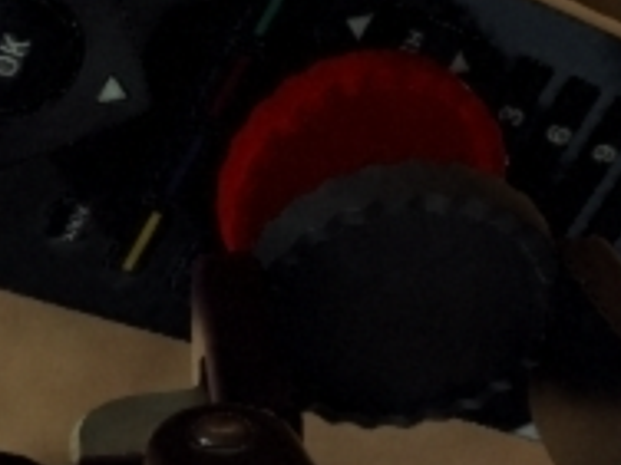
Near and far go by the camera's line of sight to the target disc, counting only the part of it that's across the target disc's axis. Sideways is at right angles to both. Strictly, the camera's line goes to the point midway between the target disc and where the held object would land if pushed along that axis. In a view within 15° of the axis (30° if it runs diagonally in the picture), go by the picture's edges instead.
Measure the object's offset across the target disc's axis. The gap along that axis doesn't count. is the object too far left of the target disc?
yes
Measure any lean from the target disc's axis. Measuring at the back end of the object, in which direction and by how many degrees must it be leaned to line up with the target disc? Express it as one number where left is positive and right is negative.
-16°
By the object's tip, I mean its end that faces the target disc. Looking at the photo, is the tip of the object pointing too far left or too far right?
It's pointing too far right.
